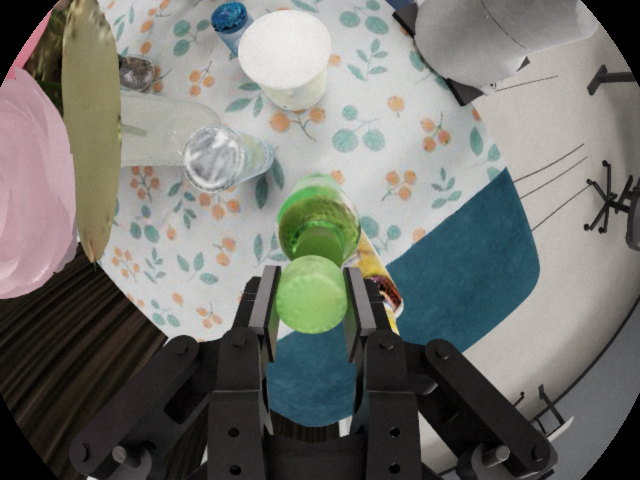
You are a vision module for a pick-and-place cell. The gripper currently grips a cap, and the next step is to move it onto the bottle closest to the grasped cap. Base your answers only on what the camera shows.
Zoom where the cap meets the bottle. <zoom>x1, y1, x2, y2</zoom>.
<zoom>250, 220, 370, 340</zoom>
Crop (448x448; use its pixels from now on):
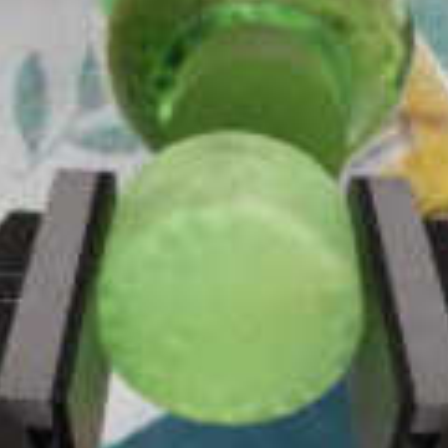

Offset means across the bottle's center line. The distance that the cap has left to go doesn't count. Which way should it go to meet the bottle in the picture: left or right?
Right

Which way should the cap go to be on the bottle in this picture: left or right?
right

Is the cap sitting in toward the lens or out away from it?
out
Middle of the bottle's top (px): (257, 144)
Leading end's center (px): (232, 242)
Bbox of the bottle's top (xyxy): [166, 57, 347, 223]
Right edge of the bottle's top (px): (348, 143)
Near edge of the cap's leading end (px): (231, 130)
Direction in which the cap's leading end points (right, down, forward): [0.00, -0.33, 0.95]
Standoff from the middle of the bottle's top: 23.4 mm
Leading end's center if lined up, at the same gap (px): (259, 223)
